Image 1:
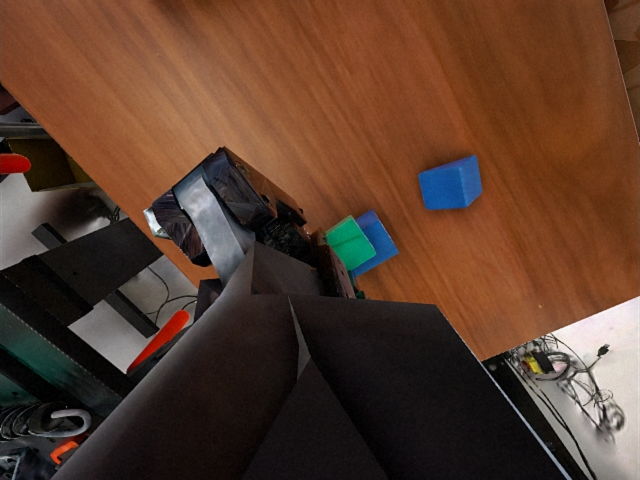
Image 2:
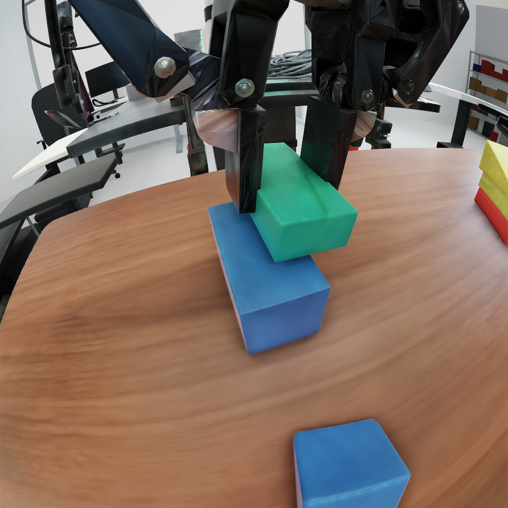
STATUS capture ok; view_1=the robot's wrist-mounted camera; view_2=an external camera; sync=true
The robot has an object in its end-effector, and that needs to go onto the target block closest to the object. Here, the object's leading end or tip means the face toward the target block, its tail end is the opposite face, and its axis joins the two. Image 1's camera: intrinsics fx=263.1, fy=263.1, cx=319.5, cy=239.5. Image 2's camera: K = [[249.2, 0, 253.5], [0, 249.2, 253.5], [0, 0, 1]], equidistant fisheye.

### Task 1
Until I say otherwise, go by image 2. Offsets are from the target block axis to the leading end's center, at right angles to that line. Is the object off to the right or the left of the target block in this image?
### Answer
The right
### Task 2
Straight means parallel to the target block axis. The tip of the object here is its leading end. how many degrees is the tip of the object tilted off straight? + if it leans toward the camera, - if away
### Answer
-2°
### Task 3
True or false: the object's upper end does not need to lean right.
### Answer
true
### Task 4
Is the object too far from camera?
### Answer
Yes
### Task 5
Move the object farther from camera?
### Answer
No
